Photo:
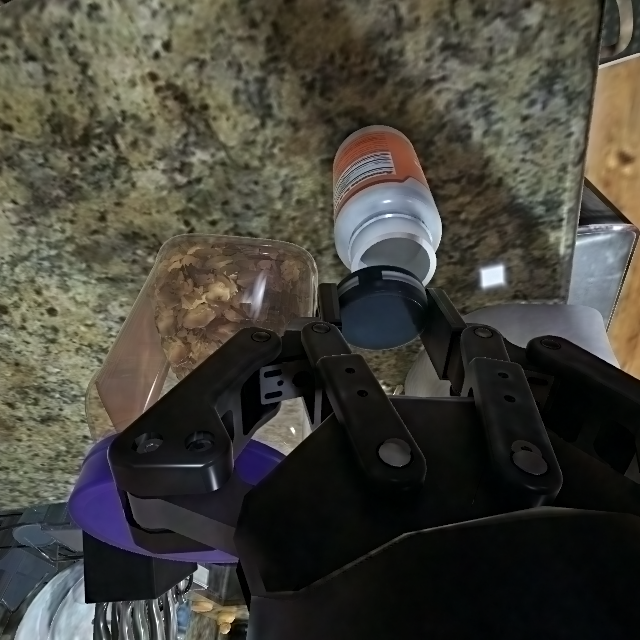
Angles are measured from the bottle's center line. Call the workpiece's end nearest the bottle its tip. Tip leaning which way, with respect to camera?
Toward the camera.
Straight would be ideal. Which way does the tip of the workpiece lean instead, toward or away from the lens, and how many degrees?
Toward the lens, 7°
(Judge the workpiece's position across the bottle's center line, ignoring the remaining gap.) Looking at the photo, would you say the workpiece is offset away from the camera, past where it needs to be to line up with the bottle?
Yes
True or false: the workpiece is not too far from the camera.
False
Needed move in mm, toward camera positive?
5.1 mm
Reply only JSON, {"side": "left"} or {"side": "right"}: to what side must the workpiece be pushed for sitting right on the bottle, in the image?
{"side": "right"}
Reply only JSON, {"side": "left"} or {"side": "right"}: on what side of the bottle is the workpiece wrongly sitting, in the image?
{"side": "left"}
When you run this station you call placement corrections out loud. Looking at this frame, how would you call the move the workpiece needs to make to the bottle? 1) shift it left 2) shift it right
2
